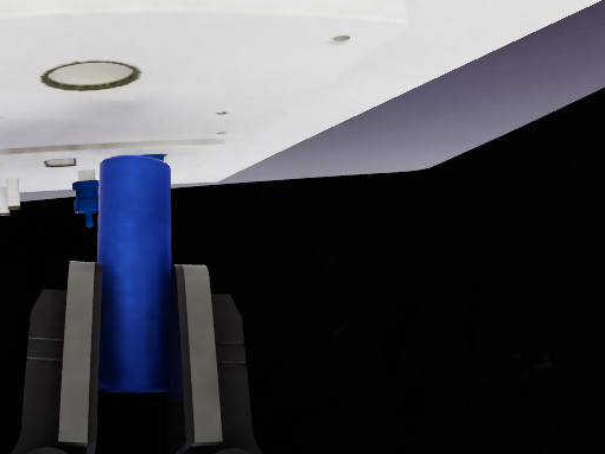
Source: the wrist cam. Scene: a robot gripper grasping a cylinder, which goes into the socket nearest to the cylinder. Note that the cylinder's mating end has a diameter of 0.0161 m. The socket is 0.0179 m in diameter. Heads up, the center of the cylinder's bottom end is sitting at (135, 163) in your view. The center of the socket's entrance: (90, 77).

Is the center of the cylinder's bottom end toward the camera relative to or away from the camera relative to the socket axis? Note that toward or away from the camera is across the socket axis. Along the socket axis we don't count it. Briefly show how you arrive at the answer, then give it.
Leading end at (135, 163), socket at (90, 77)
Gap along the axis ≈ 17.5 mm
Pushed straight in, it lands at (130, 87)
Its miss has a component of 13.2 px away from the camera
Scale that way ≈ 1.29 px/mm
Offset = 13.2 / 1.29 = 10.2 mm
Final answer: away
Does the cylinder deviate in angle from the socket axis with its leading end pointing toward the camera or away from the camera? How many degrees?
away, 9°
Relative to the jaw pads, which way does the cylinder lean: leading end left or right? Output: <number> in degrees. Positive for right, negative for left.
-1
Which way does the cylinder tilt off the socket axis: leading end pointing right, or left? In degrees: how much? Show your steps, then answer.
Leading end at (135, 163)
30 mm back along its center line: (133, 300)
If it were straight, that would be at (143, 299)
The difference has a component of 10.6 px left
At about 4.64 px/mm, that's 10.6 / 4.64 = 2.3 mm
Its rear end leans asin(2.3 / 30) = 4° that way, so its leading end points right
Final answer: right, 4°
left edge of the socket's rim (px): (47, 80)
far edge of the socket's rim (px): (92, 88)
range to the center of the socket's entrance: 12.1 cm
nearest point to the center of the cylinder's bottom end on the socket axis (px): (95, 159)
